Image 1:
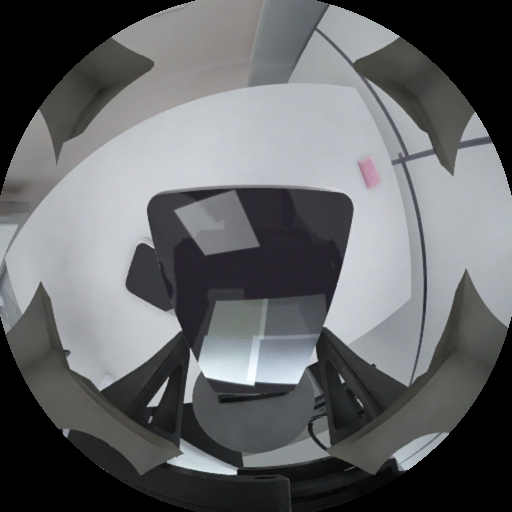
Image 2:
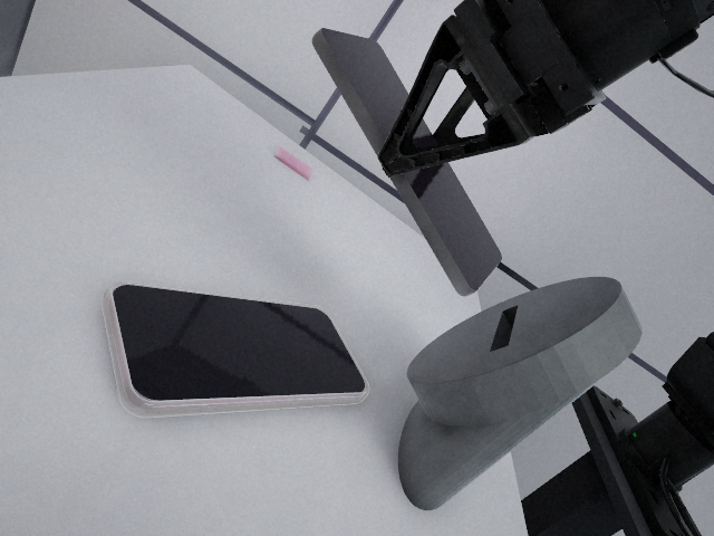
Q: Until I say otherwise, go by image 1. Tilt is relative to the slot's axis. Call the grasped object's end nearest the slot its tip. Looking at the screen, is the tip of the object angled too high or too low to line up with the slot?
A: Too low

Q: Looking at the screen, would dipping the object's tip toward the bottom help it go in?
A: No

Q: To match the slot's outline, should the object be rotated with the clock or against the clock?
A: against

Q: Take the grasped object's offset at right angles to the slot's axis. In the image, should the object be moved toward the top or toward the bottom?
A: Top
